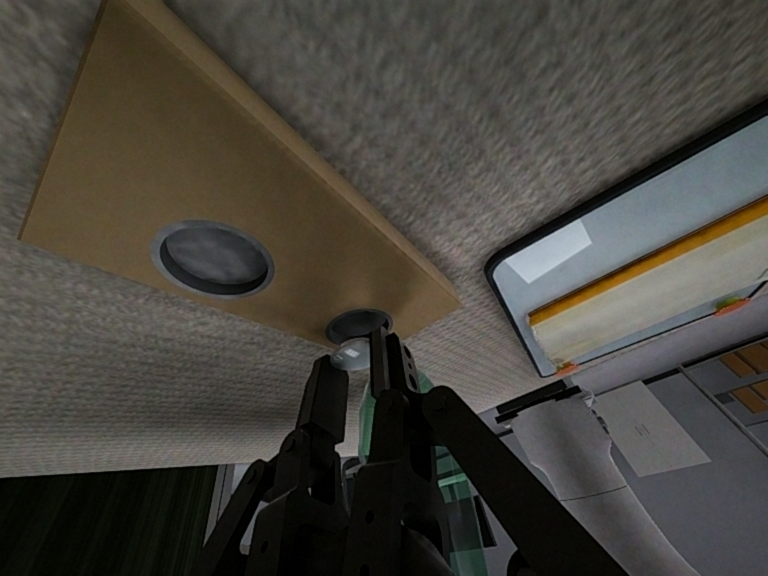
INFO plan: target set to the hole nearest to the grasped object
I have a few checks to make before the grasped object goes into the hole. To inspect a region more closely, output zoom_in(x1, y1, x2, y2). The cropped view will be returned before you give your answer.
zoom_in(280, 270, 400, 390)
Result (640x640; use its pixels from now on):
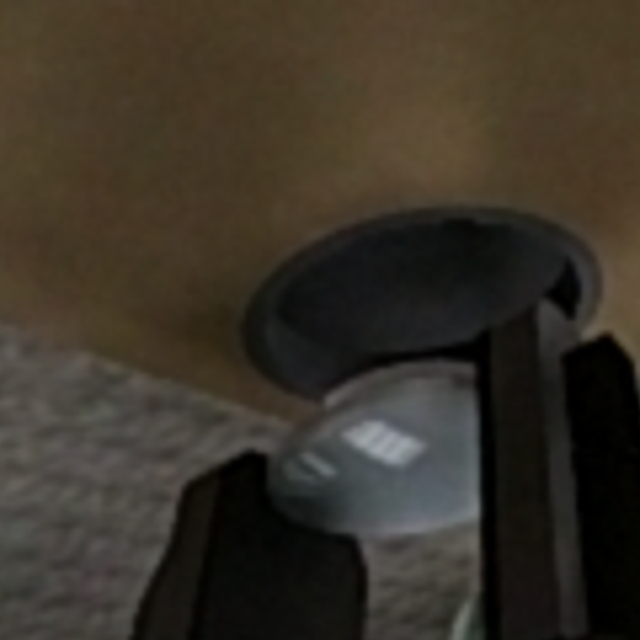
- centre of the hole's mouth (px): [426, 317]
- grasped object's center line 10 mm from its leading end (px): [425, 502]
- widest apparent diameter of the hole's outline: 319 px
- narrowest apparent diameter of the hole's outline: 172 px
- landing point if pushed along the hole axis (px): [395, 312]
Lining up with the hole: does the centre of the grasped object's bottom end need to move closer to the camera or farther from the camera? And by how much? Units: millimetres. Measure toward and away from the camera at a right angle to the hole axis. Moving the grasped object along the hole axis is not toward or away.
2 mm farther
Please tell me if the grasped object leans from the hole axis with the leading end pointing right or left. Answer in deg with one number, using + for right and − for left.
-1
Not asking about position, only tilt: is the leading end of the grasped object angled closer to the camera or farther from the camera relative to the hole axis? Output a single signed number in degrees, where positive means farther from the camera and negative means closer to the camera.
-2
